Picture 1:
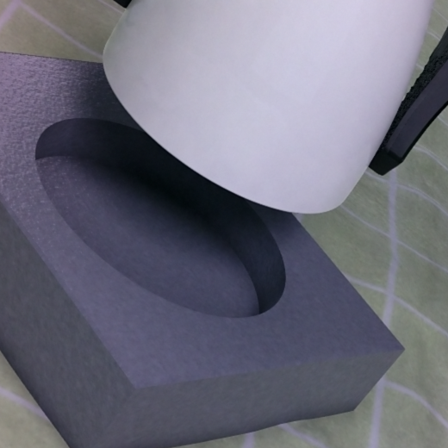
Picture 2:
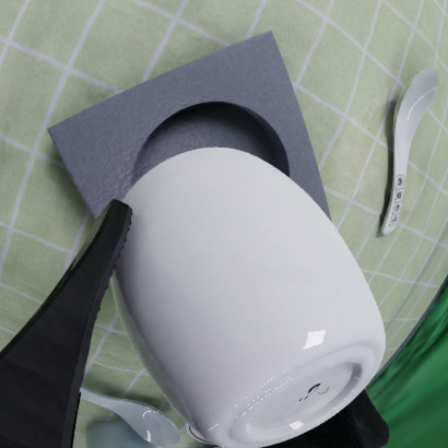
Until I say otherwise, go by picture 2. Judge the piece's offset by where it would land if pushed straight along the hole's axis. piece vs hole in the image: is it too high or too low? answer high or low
low

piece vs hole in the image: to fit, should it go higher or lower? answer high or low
high

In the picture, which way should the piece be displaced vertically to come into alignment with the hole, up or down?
Up

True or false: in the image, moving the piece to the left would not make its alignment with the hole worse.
False

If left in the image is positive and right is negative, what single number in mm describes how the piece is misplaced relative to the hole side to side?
+9.2 mm

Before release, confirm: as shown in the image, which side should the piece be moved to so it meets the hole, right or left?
Right

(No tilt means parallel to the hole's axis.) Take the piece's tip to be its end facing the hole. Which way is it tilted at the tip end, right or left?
left

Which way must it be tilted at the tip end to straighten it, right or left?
right
